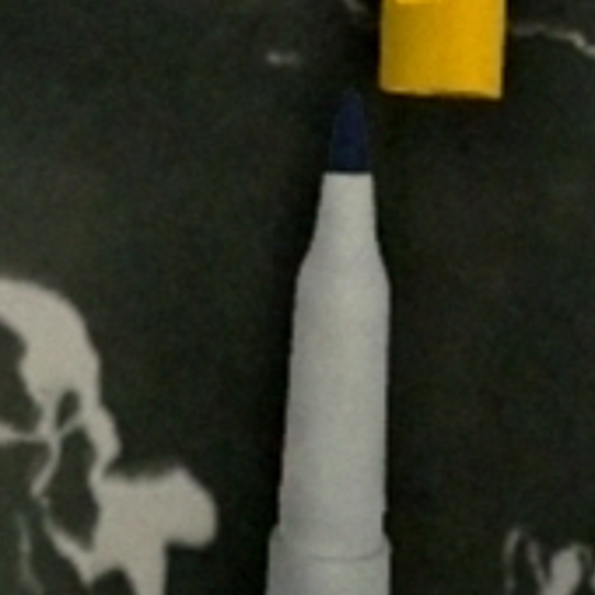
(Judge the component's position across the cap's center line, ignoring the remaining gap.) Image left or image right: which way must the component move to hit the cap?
Image right

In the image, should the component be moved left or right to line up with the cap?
Right

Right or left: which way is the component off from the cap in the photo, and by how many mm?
Left, 7.9 mm
